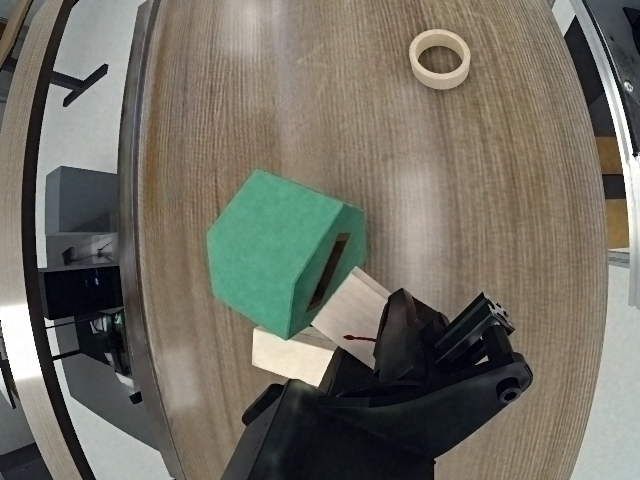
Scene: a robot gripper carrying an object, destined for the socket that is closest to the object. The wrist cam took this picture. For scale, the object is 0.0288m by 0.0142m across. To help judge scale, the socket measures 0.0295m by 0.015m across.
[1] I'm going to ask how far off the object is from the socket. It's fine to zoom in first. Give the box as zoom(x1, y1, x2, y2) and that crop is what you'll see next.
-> zoom(280, 190, 450, 360)
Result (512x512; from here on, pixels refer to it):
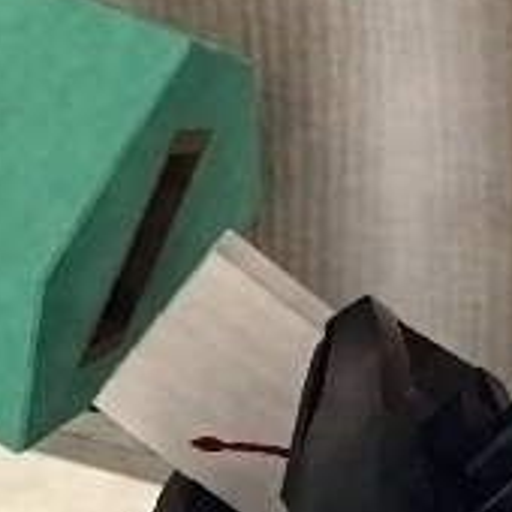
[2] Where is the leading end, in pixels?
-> (160, 314)
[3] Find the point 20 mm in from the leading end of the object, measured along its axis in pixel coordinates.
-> (271, 400)
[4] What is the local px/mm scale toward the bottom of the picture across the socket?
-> 7.0
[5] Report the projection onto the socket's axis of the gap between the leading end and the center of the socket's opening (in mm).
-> 6.2 mm
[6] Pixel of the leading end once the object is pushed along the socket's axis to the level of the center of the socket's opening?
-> (122, 295)
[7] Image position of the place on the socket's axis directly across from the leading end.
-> (184, 266)
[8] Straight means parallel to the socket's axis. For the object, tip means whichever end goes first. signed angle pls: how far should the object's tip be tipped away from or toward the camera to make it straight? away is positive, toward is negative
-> +13°
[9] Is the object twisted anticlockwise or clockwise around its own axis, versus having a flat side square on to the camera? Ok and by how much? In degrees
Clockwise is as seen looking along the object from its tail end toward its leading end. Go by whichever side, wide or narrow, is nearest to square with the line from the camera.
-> Anticlockwise, 21 degrees
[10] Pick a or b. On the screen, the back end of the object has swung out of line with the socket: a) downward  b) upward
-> a
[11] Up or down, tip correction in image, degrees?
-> Down 11°
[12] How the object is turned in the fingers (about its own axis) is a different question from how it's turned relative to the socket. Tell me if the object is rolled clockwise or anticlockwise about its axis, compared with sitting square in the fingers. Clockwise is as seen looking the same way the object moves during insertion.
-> Clockwise
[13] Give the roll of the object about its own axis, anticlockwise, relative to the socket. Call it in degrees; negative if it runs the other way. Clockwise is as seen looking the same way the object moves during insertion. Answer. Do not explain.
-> +2
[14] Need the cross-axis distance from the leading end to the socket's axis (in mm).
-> 7.6 mm
